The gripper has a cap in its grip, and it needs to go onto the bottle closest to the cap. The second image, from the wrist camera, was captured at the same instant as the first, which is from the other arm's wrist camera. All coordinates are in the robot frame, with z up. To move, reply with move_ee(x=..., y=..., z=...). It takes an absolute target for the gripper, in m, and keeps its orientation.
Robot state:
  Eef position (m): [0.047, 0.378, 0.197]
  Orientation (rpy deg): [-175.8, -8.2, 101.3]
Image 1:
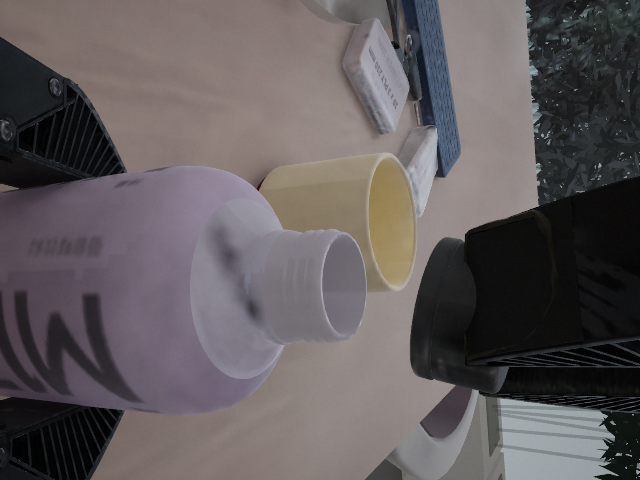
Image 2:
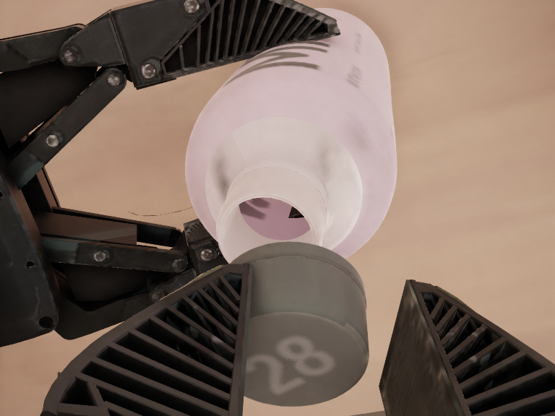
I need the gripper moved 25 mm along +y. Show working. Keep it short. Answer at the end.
Now at [0.047, 0.378, 0.197]
Move by [0.000, 0.025, 0.000]
x: 0.047 + 0.000 = 0.047
y: 0.378 + 0.025 = 0.403
z: 0.197 + 0.000 = 0.197
Final answer: move_ee(x=0.047, y=0.403, z=0.197)
